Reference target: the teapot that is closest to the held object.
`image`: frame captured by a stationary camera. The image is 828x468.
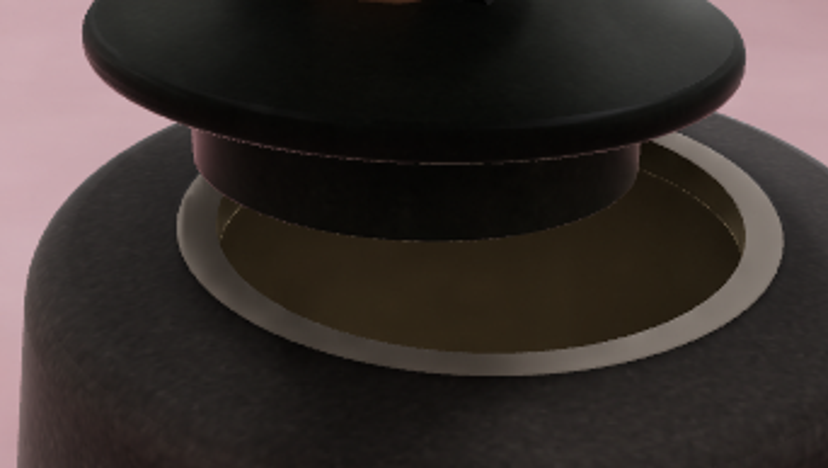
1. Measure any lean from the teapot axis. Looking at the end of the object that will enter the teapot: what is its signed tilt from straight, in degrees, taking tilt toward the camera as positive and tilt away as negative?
5°

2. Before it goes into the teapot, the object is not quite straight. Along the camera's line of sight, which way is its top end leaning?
Away from the camera

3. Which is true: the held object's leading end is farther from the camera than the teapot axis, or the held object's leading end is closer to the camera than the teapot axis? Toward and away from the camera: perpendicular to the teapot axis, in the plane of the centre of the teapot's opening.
farther

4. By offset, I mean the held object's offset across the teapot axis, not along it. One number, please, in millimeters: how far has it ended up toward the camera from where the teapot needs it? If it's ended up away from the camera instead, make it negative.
-2.1 mm

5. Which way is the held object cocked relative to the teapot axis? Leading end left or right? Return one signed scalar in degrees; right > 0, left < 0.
-1

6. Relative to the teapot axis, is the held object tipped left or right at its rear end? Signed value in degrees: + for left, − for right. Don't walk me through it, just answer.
-1

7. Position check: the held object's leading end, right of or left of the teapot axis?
left

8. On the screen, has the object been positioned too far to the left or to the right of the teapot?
It has been positioned too far to the left.
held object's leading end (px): [418, 156]
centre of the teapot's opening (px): [483, 214]
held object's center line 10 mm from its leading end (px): [420, 52]
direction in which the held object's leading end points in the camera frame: [-0.06, 0.85, 0.52]
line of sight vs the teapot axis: 63°
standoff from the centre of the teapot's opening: 5.0 mm
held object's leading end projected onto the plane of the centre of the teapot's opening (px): [419, 203]
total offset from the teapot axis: 6.6 mm
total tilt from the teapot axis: 5°
